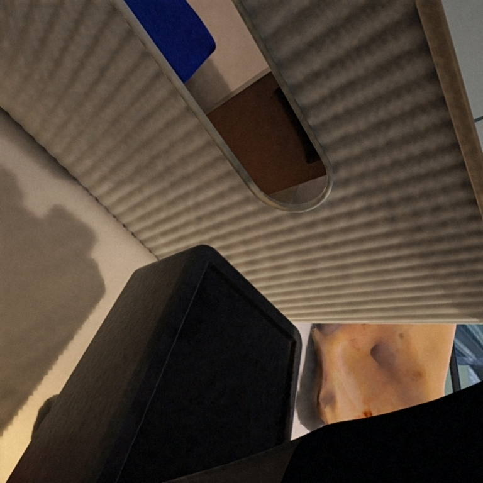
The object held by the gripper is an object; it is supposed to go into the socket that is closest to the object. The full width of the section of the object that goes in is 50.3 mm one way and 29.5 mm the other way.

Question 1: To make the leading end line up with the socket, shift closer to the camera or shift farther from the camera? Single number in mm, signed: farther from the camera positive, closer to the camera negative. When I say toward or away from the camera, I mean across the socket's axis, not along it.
7
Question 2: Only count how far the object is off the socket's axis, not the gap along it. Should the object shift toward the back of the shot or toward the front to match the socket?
Toward the back
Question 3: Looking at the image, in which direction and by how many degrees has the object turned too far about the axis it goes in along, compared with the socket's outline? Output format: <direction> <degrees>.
counterclockwise 2
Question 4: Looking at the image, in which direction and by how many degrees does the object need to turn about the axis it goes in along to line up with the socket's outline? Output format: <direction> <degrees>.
clockwise 2
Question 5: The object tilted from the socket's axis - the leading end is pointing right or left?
Left
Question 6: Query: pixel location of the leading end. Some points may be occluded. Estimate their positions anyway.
(225, 298)
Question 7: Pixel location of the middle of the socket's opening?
(311, 120)
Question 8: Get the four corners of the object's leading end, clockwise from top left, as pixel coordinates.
(142, 264), (208, 238), (303, 329), (236, 336)
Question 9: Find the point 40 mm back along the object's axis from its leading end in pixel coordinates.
(175, 448)
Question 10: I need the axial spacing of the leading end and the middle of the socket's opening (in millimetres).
146 mm
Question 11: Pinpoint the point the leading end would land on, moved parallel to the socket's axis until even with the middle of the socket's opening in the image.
(317, 111)
